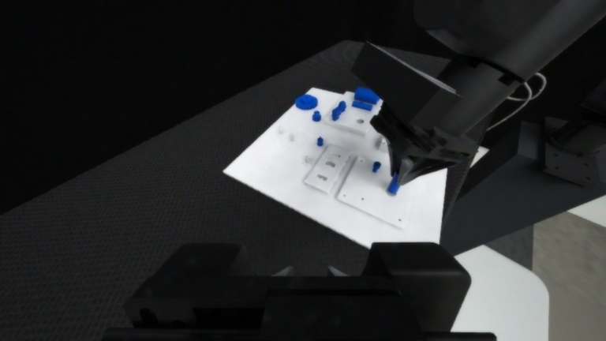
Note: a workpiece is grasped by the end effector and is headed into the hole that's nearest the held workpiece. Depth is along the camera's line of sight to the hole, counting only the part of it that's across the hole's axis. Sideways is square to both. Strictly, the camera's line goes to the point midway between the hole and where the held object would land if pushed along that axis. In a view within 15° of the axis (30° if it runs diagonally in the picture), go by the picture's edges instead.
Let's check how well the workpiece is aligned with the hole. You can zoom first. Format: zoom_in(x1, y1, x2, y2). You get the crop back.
zoom_in(350, 140, 450, 240)
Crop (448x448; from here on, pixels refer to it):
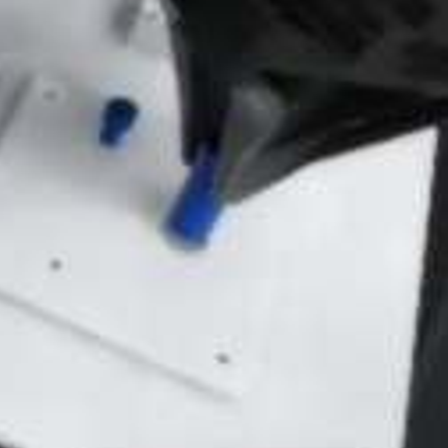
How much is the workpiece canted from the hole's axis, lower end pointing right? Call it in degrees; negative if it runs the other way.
3
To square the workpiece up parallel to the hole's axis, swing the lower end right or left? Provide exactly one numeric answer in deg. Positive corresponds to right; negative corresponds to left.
-3
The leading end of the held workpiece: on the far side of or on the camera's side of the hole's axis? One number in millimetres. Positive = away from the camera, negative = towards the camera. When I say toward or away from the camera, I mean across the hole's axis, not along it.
0.6
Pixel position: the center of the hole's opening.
x=184, y=232
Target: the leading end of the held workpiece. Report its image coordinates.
x=189, y=224
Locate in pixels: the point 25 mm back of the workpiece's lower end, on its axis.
x=209, y=186
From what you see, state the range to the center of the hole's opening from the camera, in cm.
34.1 cm
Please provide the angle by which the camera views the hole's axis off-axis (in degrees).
39°
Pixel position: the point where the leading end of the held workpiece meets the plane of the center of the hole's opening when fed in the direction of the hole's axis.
x=184, y=231
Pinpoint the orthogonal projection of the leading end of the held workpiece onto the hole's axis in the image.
x=188, y=225
